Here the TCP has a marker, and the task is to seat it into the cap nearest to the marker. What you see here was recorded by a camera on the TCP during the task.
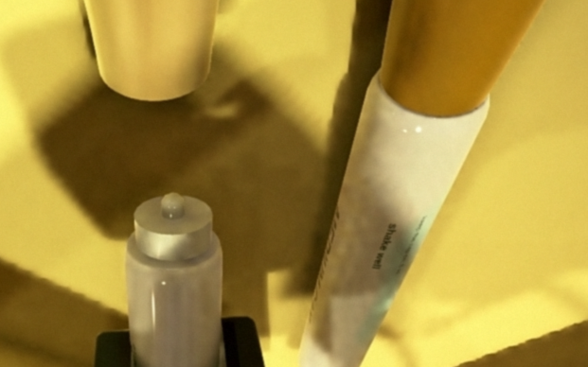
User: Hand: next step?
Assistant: Swing the marker's tail end 19° further from the camera, pivoting on its leading end. Shift the marker 2.1 mm to the left and 5.4 mm further from the camera. Then guide it straight in.
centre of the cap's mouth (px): (154, 66)
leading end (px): (172, 193)
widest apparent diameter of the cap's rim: 99 px
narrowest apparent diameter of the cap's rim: 60 px
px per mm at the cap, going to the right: 7.6
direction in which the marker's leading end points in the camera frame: [-0.01, -0.81, -0.58]
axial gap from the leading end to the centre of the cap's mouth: 18.8 mm
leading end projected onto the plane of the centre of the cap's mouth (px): (171, 92)
